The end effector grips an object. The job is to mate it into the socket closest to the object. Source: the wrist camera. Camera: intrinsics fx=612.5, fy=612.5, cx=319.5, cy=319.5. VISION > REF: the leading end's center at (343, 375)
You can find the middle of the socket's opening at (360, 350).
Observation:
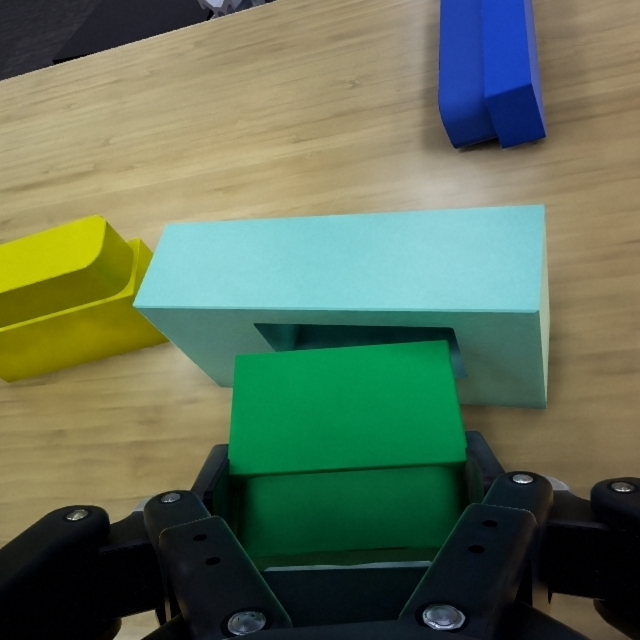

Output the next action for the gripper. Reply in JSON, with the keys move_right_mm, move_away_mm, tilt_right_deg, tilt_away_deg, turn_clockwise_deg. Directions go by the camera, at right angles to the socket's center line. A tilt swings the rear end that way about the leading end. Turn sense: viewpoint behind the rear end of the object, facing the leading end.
{"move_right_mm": 3.8, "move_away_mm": 2.6, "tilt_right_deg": -13, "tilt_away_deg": 10, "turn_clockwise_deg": -13}
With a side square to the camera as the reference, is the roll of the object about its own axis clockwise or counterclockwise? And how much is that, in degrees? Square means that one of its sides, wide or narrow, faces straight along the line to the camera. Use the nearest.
Counterclockwise, 1.6°
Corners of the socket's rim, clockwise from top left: (252, 323), (453, 327), (468, 378), (289, 368)
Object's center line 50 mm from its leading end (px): (352, 534)
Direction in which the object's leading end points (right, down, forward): [-0.02, -0.79, 0.61]
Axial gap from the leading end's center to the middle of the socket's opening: 11 mm
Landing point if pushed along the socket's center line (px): (349, 344)
